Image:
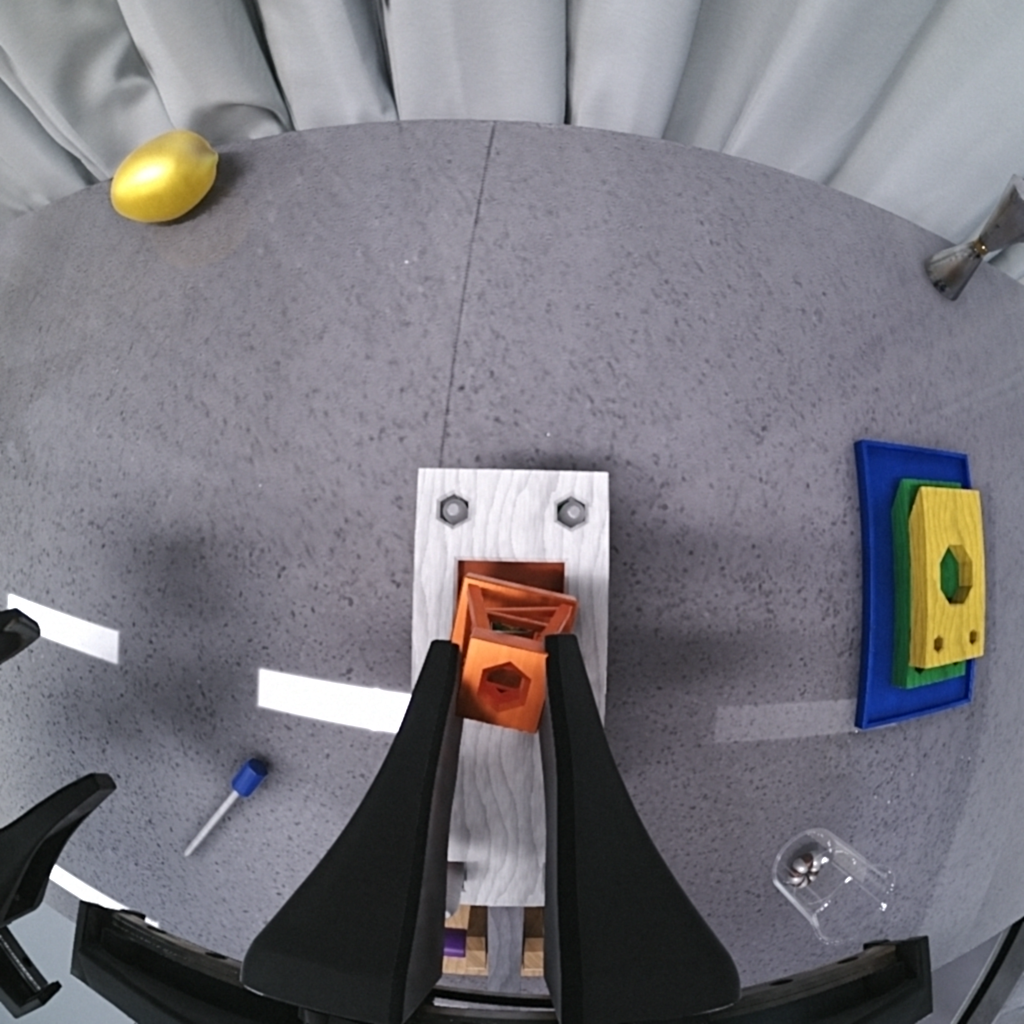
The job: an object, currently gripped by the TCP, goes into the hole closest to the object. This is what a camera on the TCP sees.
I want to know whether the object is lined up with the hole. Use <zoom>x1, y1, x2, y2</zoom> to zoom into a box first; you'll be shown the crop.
<zoom>360, 510, 590, 740</zoom>
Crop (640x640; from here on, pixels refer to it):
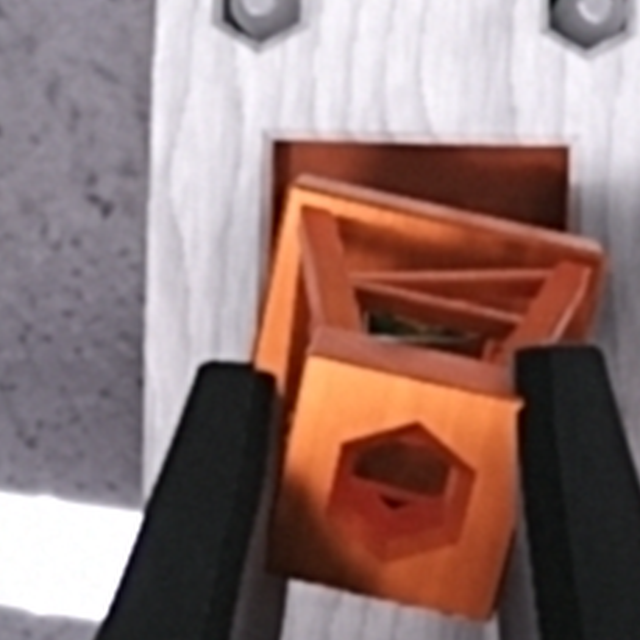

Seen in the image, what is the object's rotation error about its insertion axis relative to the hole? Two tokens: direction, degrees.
clockwise 12

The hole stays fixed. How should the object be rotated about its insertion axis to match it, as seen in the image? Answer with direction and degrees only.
counterclockwise 12 degrees

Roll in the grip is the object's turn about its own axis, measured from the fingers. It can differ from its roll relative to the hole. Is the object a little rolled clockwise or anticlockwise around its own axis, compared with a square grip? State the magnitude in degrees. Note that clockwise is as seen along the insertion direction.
Clockwise, 12°

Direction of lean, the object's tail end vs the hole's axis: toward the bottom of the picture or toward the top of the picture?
Down

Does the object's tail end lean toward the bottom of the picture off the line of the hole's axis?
Yes

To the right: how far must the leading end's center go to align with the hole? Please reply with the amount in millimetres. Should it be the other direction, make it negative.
0.3

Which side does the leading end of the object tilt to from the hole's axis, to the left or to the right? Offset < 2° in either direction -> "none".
none

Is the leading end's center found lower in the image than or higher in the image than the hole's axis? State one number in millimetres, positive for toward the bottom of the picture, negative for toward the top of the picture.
5.7

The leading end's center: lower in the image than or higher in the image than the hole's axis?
Lower

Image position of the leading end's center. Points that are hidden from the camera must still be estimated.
[414, 354]

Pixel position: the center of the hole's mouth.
[418, 292]

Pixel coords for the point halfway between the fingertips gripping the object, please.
[402, 395]

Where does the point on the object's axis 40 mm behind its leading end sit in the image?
[401, 488]

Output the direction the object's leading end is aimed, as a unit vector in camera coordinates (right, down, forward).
[0.02, 0.01, 1.00]

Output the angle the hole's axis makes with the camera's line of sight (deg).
4°

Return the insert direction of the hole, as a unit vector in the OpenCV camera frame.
[0.00, 0.14, 0.99]

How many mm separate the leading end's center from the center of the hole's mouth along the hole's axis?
Can't tell exactly when looking along the axis: probably 0 to 13 mm. A look from the side would settle it.

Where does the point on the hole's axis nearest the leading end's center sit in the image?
[418, 296]

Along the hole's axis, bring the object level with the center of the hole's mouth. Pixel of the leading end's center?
[415, 348]
